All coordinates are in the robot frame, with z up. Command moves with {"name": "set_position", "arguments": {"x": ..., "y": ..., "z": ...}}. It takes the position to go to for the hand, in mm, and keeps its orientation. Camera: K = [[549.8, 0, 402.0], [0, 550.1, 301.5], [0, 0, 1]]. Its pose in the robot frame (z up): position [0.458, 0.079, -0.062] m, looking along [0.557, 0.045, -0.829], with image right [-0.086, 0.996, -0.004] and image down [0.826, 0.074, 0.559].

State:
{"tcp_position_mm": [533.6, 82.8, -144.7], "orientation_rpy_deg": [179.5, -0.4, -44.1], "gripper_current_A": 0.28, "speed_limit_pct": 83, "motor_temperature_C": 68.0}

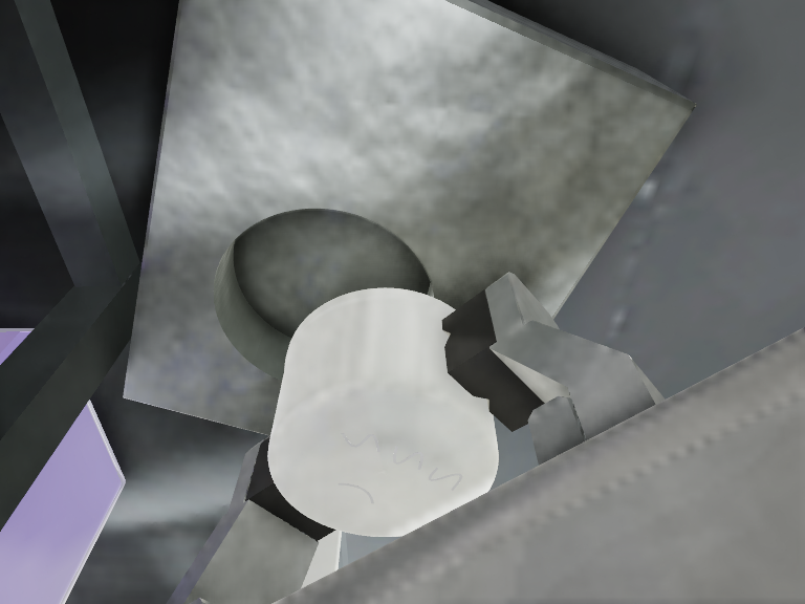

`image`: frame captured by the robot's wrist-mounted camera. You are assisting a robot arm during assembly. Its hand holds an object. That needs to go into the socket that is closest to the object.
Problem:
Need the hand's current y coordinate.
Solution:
82.8
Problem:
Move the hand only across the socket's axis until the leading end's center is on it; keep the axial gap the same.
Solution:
{"name": "set_position", "arguments": {"x": 524.3, "y": 69.3, "z": -144.7}}
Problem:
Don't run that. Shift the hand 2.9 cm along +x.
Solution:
{"name": "set_position", "arguments": {"x": 562.6, "y": 82.8, "z": -144.7}}
